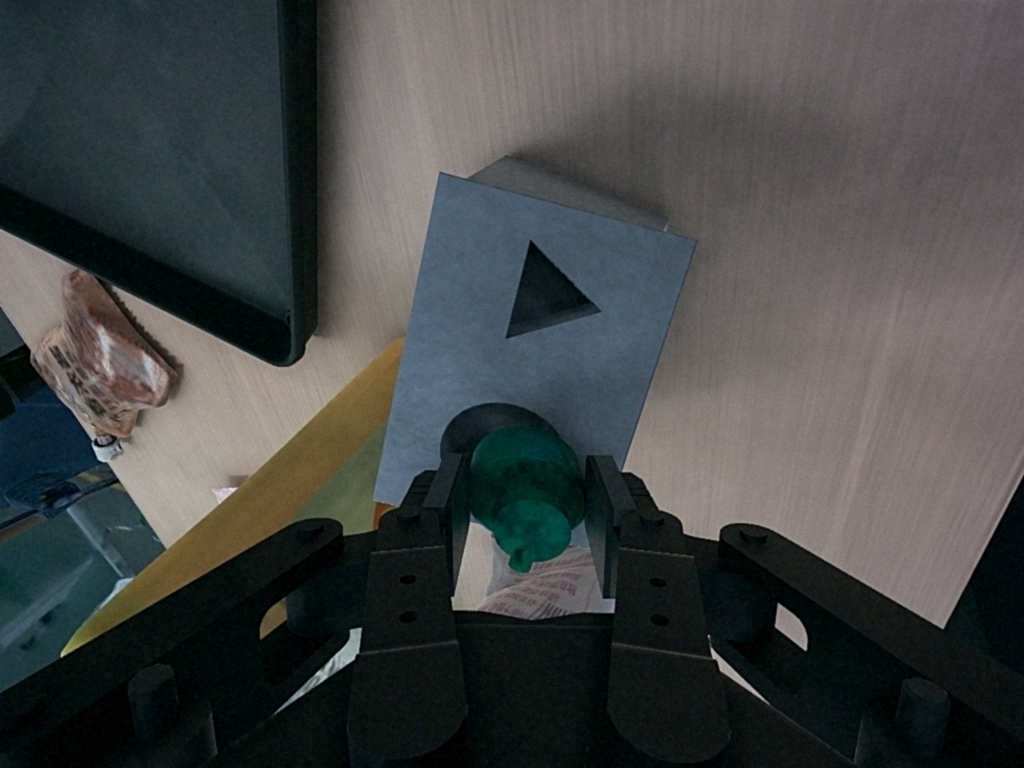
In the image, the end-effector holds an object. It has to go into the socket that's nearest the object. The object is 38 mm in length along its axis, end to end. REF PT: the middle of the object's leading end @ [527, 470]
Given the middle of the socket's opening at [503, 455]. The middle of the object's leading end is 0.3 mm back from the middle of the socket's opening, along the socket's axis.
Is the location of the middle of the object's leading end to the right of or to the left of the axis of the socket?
right

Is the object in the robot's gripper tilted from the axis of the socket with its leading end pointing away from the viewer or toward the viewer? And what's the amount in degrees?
toward, 1 deg

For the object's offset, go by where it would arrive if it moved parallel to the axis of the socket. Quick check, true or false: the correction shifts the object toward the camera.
True

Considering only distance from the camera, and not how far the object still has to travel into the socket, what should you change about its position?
Move it closer to the camera

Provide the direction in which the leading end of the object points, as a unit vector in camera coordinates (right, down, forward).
[-0.01, -0.28, 0.96]

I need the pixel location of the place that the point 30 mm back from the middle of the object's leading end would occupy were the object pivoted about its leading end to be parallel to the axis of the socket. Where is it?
[530, 517]
